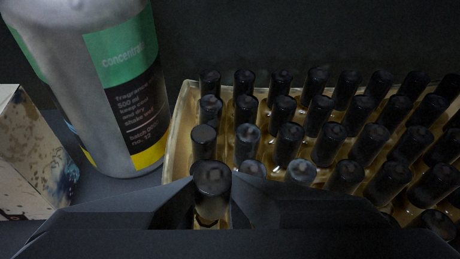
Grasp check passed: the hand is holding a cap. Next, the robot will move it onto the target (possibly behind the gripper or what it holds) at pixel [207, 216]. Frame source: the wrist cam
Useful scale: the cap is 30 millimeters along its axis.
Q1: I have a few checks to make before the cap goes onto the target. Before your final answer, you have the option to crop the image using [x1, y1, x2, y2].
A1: [160, 150, 260, 250]
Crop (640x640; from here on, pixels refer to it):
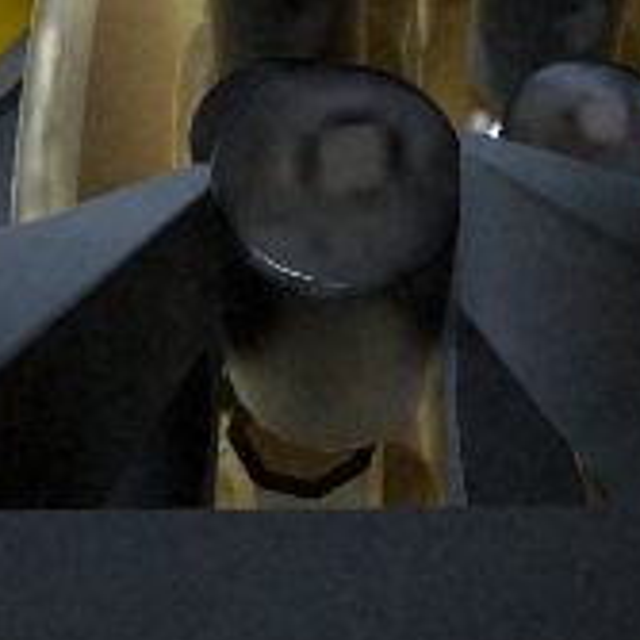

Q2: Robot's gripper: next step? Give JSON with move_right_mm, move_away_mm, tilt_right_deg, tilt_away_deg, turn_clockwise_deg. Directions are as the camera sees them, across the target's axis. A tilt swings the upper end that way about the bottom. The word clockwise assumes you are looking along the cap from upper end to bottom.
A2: {"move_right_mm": -2.4, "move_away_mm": -2.8, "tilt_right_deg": -1, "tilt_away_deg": 5, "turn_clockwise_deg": 0}

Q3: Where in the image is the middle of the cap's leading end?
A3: (333, 348)

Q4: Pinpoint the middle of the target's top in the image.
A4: (304, 423)

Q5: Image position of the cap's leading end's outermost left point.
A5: (225, 353)

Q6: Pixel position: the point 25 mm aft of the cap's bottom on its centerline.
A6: (338, 202)

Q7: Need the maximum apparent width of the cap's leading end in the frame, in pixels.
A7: 215 px

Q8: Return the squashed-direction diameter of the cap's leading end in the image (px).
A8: 206 px

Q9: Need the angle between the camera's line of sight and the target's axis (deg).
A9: 23°

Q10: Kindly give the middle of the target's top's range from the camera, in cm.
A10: 14.2 cm

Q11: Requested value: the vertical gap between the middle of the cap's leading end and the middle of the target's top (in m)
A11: 0.007 m

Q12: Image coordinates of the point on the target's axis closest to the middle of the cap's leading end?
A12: (302, 385)

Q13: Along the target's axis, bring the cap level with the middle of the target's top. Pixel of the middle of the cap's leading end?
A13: (334, 386)
